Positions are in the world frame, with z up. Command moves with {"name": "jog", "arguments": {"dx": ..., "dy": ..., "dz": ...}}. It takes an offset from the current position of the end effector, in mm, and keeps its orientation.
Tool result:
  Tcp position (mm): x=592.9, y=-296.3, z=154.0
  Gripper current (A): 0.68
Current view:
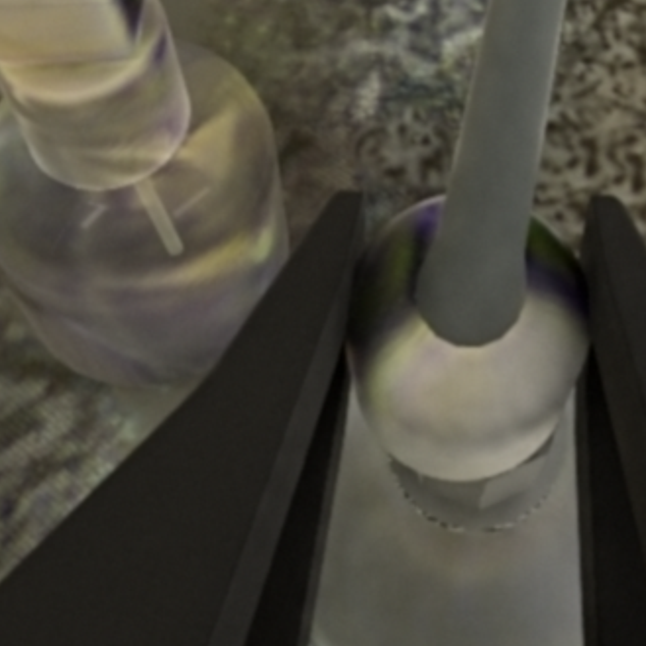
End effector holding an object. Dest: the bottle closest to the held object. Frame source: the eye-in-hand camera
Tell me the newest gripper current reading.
0.68 A
